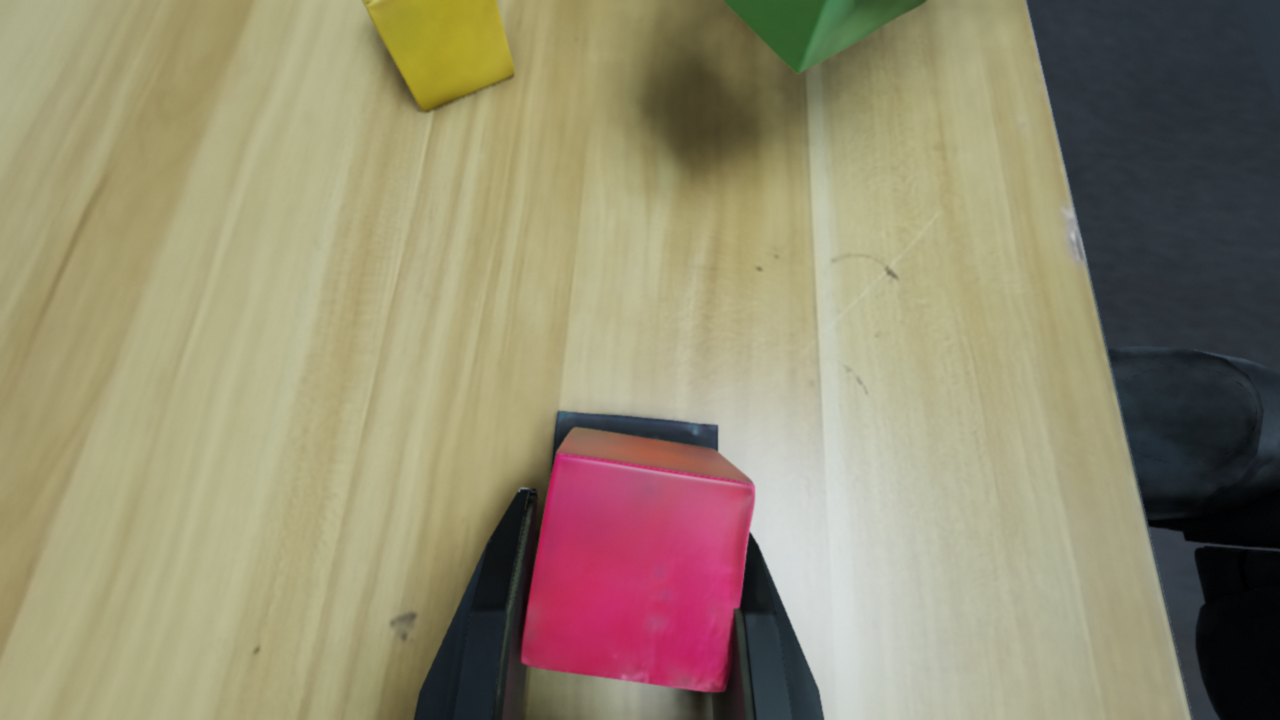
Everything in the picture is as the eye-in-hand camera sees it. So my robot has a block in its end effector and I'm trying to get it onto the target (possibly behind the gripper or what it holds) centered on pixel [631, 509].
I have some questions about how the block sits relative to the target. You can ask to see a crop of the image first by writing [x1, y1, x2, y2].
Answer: [430, 330, 790, 690]
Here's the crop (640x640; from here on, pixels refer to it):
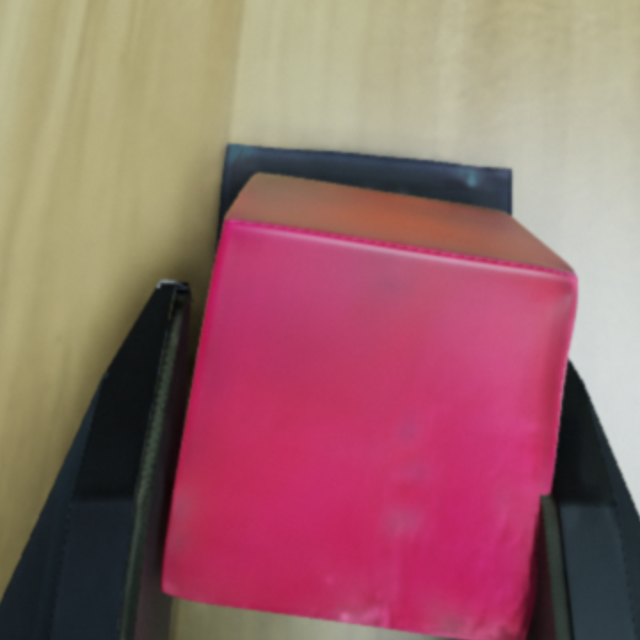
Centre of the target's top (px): (358, 319)
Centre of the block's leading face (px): (361, 320)
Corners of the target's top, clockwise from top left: (223, 142), (514, 159), (510, 519), (184, 500)
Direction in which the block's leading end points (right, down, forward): [-0.06, 0.04, 1.00]
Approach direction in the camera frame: [-0.02, 0.28, 0.96]
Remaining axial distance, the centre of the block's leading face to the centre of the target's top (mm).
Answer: Can't tell exactly when looking along the axis: roughly 4 to 19 mm. A side view would help.
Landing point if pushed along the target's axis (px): (361, 319)
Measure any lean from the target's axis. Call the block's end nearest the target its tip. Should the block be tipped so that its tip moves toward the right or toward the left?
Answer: Its tip should move toward the right.
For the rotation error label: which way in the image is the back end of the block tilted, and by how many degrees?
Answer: Right, 2°
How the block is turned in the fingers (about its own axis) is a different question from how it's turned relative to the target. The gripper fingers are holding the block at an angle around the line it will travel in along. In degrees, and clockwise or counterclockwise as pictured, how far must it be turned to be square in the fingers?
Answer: 6 degrees, counterclockwise
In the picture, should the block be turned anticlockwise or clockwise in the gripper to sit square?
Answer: anticlockwise
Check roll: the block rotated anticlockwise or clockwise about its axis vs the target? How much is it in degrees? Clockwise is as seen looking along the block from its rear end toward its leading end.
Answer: 6 degrees clockwise
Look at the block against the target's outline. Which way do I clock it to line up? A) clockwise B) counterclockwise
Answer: B
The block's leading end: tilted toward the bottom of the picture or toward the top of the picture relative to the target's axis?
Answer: Up
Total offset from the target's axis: 0.4 mm
